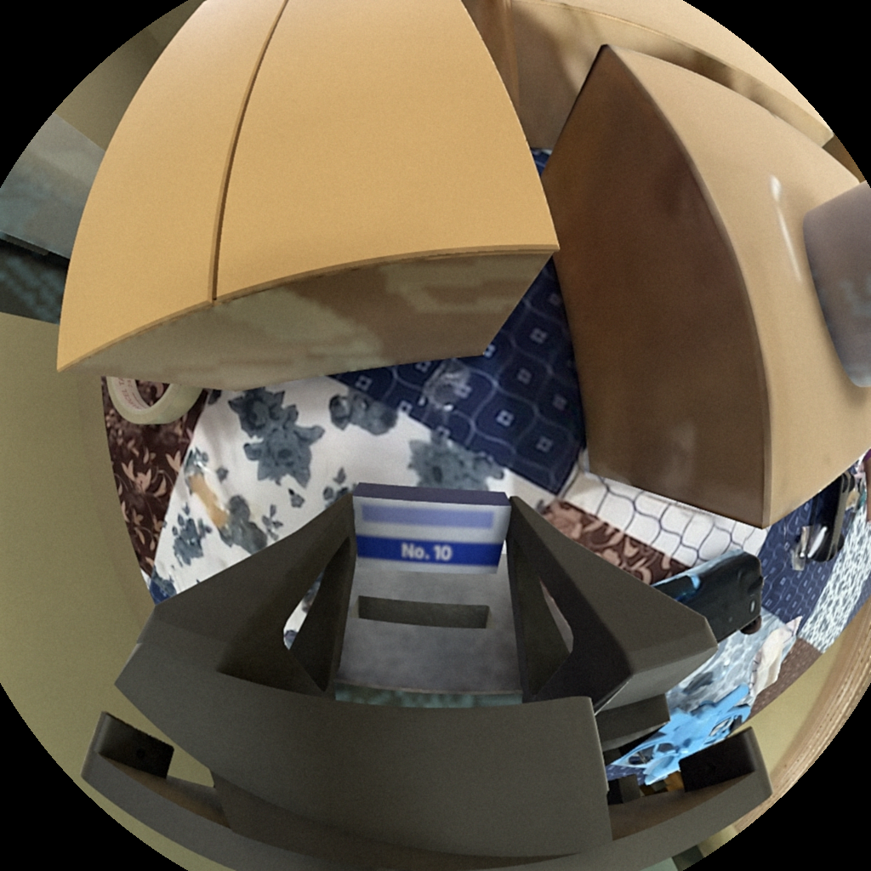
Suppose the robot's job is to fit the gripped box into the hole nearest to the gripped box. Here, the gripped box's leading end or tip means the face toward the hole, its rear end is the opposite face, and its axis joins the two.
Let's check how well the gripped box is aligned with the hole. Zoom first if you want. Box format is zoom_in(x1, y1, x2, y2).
zoom_in(250, 440, 560, 750)
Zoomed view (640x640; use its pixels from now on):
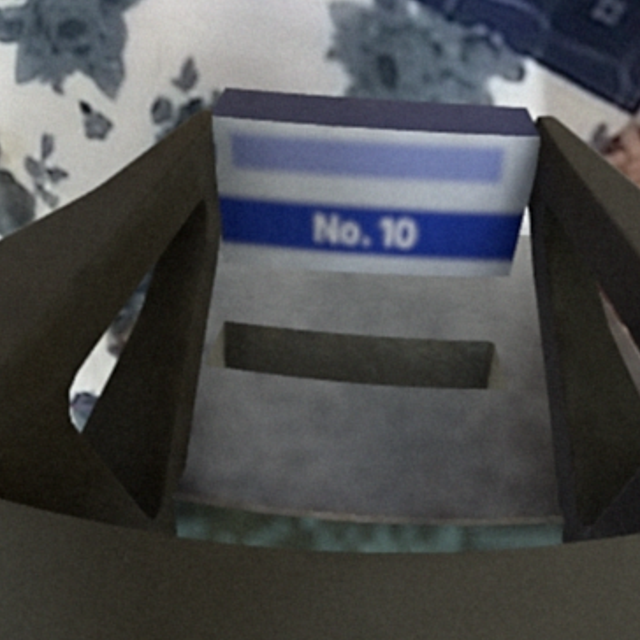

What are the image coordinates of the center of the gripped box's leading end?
[367, 253]

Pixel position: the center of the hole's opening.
[357, 357]

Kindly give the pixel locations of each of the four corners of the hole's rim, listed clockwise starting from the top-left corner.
[224, 320], [494, 341], [508, 389], [204, 366]

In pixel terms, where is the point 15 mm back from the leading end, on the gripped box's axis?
[373, 180]

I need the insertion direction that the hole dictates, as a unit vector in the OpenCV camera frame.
[-0.08, 1.00, 0.05]

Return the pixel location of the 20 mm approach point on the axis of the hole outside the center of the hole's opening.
[365, 267]

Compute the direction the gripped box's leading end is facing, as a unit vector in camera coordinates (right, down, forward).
[-0.07, 0.97, 0.24]

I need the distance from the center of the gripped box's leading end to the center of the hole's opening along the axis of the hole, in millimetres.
23.9

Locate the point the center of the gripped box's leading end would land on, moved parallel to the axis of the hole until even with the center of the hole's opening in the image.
[358, 365]

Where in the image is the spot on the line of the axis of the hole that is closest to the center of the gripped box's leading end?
[366, 247]

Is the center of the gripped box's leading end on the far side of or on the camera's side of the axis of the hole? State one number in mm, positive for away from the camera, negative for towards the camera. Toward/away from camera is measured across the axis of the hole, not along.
-2.7

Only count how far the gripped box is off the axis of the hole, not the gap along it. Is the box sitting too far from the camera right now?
No

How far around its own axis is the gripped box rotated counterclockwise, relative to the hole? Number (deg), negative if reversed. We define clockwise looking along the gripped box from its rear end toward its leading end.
1

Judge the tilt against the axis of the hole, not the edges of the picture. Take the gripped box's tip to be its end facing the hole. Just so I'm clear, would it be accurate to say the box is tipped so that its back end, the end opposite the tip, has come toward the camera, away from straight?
Yes

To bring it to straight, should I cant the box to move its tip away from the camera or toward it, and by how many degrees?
Tip toward the camera, 11°
